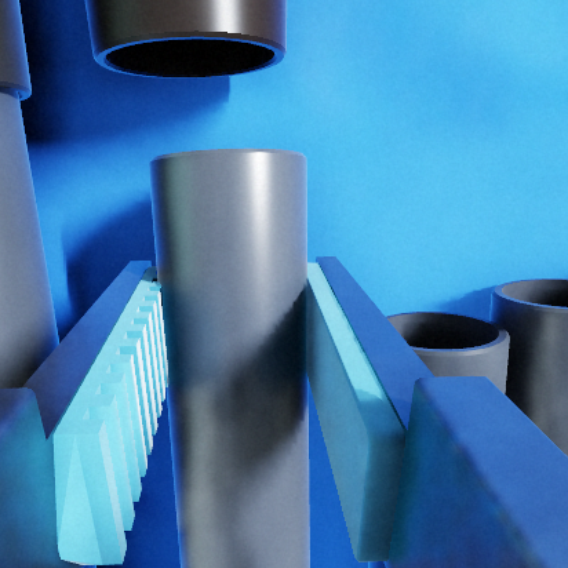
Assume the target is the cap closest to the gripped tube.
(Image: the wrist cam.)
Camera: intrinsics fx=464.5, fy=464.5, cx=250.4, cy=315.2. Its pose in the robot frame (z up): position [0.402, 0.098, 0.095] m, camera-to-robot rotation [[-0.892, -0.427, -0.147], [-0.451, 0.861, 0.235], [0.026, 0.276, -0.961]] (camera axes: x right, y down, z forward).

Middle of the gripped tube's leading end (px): [227, 158]
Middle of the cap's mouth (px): [191, 59]
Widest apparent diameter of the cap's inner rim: 169 px
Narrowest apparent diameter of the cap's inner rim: 40 px
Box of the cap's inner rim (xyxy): [105, 36, 274, 76]
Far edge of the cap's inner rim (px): [195, 77]
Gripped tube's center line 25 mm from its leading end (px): [234, 311]
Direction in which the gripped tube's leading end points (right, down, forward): [-0.03, -0.97, -0.22]
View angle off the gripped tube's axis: 84°
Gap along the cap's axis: 14.7 mm
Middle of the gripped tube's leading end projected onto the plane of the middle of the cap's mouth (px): [222, 55]
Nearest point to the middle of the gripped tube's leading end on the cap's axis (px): [198, 159]
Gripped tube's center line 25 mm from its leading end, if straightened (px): [235, 308]
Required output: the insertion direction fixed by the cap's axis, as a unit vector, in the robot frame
[0.49, -0.87, 0.01]
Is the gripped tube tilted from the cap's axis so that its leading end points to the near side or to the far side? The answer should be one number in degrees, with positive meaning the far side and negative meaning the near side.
4
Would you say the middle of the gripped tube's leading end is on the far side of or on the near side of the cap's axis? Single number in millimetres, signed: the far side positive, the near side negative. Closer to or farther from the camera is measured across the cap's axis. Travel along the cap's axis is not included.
-2.1
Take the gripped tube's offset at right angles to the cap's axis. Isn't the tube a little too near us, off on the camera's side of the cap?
Yes
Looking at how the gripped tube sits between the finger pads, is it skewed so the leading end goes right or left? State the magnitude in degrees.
Left, 1°
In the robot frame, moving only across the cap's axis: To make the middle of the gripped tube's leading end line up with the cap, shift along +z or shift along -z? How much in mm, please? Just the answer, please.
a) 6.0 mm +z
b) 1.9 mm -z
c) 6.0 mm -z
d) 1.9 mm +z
b
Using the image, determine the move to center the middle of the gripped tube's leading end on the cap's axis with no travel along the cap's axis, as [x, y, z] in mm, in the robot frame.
[4.2, 2.3, -1.9]
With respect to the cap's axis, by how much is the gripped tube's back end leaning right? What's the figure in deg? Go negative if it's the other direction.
-1
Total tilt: 4°
